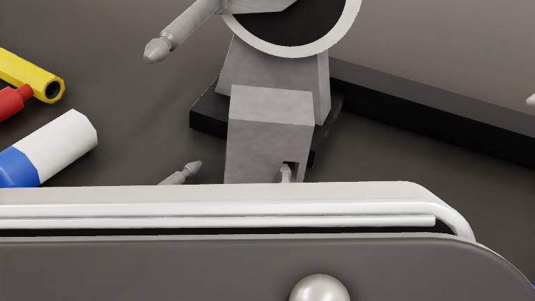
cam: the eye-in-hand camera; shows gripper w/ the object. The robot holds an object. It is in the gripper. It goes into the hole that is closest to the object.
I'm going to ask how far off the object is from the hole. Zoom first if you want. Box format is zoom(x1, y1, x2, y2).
zoom(230, 120, 330, 220)
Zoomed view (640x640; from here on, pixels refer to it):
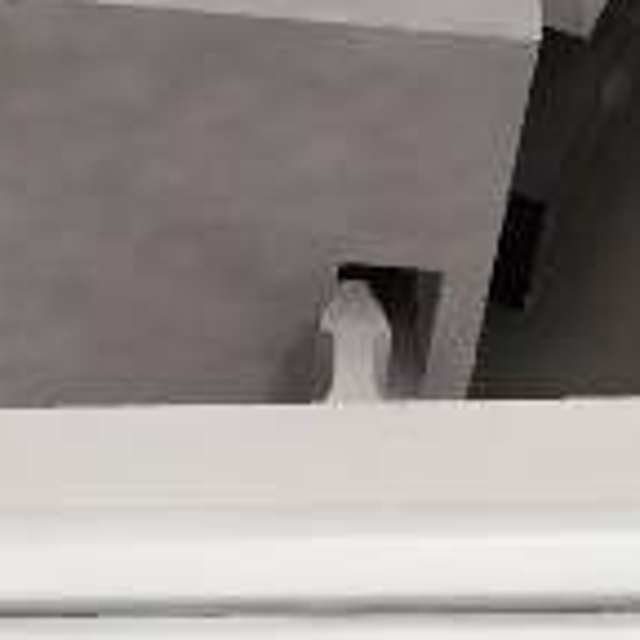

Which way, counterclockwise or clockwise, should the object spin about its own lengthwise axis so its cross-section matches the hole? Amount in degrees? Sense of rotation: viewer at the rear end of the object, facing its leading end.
clockwise, 4 degrees

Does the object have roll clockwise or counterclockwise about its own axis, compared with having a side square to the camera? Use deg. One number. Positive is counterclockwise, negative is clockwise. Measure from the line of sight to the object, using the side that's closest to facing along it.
-3

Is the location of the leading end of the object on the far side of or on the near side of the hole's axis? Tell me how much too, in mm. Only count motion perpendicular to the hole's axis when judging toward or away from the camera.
near side, 2.2 mm

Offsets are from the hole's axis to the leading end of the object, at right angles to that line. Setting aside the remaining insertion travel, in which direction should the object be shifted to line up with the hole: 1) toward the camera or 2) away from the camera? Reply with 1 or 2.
2

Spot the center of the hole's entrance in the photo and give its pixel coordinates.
(380, 330)

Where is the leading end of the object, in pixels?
(350, 314)

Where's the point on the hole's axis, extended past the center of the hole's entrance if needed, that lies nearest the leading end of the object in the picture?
(380, 336)

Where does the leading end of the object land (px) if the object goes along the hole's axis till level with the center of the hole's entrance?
(350, 308)

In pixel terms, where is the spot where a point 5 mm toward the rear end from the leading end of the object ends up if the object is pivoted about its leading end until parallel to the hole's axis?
(351, 364)
